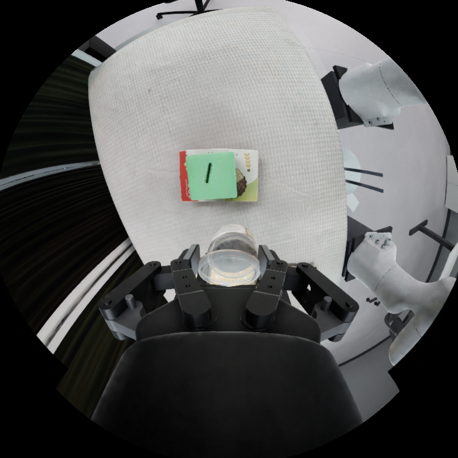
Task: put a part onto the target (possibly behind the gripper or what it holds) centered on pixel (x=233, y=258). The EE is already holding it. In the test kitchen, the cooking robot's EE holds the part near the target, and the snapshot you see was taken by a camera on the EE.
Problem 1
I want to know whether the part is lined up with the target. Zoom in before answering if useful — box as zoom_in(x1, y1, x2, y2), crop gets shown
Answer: zoom_in(160, 210, 280, 330)
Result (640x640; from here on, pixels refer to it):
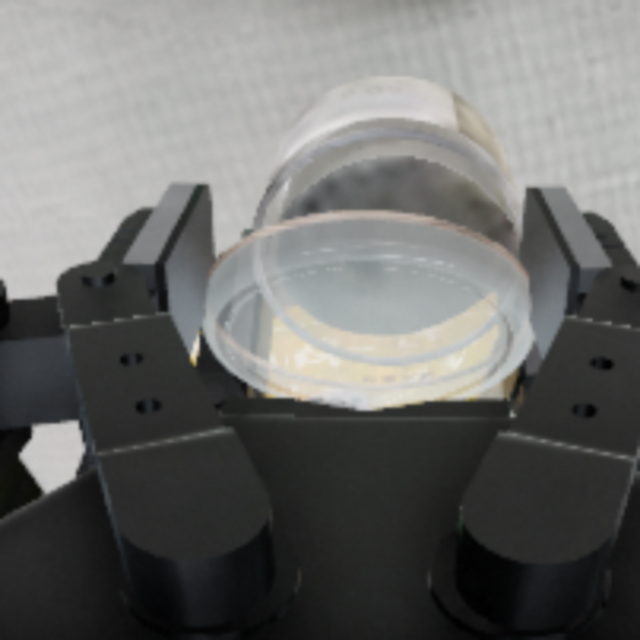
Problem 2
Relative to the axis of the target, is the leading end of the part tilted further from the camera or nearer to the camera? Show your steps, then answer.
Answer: If it were straight, the part would be seen about 36° from end-on
It's seen about 59° from end-on
Its back end leans 59 - 36 = 23° further from the camera, so its leading end points nearer to the camera
So: Nearer
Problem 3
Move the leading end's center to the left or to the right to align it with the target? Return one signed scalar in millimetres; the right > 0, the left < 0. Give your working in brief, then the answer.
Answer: Leading end at (369, 311), target at (391, 259)
Gap along the axis ≈ 18.3 mm
Pushed straight on, it lands at (370, 259)
Its miss has a component of 20.8 px to the left
Scale that way ≈ 4.81 px/mm
Offset = 20.8 / 4.81 = 4.3 mm
So: +4.3
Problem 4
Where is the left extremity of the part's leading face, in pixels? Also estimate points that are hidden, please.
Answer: (205, 306)
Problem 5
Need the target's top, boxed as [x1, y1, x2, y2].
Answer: [250, 130, 532, 368]
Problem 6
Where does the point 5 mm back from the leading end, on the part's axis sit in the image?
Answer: (368, 334)
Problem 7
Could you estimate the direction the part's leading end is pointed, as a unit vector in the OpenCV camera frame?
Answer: [0.02, -0.70, 0.71]
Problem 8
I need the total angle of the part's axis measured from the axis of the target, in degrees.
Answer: 22
